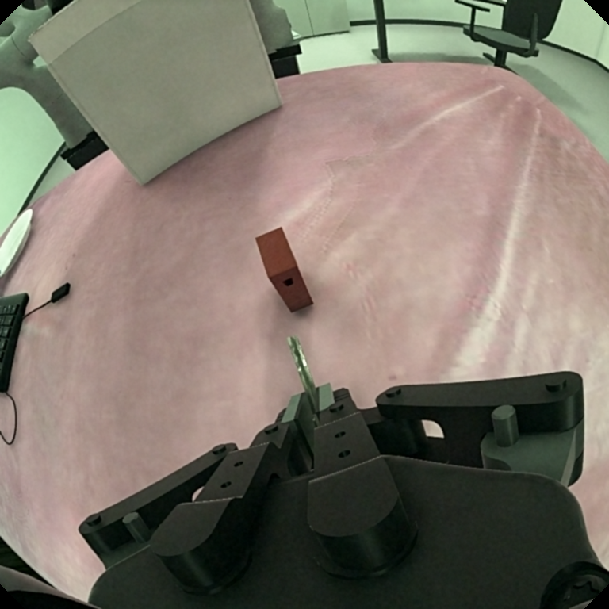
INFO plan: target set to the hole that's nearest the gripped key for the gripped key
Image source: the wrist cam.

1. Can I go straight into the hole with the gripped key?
Not yet. Tilt the gripped key's rear end 5 degrees closer to the camera, pivoting on its leading end. Shift the gripped key 0.77 cm right and 0.29 cm farther from the camera. Then slide it straight in.
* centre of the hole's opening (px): (288, 282)
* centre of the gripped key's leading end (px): (292, 336)
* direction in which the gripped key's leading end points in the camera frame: [-0.33, -0.87, 0.35]
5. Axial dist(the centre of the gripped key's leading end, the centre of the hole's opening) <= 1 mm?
no
